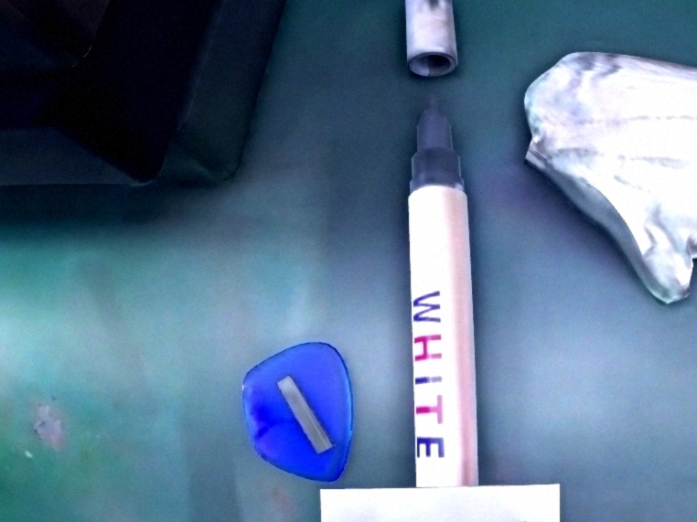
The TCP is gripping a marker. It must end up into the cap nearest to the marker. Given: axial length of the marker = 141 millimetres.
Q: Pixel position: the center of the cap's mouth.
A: x=432, y=64
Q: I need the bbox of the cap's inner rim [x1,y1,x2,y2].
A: [414, 54, 450, 73]
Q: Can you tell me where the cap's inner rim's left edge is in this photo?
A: x=414, y=65
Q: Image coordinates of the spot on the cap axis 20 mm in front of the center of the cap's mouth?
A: x=435, y=119
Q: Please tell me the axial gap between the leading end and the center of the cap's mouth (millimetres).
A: 12
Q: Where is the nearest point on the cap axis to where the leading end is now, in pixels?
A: x=434, y=96
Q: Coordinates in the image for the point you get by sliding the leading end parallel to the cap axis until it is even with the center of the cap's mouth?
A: x=430, y=61
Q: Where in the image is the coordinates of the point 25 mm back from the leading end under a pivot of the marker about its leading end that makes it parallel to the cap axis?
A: x=435, y=168
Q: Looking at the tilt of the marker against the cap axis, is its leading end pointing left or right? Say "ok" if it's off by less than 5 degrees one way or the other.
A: ok
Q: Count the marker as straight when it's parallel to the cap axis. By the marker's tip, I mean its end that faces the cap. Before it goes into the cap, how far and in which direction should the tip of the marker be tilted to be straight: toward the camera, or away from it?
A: 2.8° toward the camera
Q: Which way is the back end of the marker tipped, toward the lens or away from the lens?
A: Toward the lens
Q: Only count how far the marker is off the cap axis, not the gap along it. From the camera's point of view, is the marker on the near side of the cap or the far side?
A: The near side.
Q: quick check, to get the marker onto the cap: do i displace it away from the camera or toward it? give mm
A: away from the camera, 2 mm
